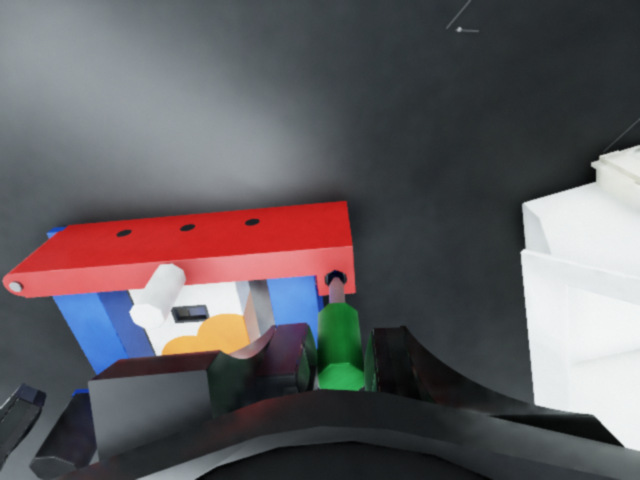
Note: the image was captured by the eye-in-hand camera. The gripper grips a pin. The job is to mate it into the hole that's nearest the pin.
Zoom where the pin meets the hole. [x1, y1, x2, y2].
[280, 250, 380, 350]
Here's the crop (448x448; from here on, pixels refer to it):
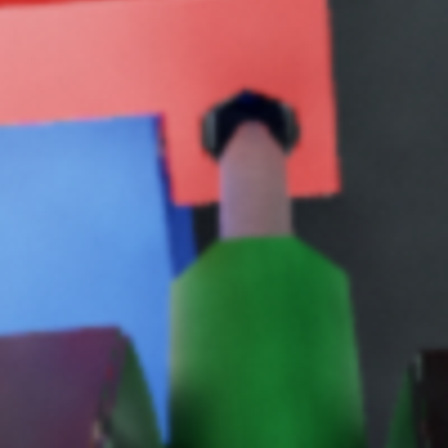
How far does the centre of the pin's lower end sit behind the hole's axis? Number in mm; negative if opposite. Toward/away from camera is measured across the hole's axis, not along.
-1.7
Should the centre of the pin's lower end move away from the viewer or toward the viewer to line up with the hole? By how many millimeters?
away, 1.7 mm
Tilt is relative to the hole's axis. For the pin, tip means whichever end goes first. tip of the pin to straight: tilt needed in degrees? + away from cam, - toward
-2.7°
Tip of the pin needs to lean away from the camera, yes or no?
No
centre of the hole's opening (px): (249, 134)
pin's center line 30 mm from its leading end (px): (262, 351)
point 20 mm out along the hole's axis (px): (257, 277)
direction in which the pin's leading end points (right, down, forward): [0.01, -0.47, 0.88]
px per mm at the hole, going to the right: 10.6
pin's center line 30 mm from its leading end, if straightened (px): (265, 365)
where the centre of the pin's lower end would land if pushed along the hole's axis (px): (250, 120)
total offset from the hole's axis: 1.7 mm
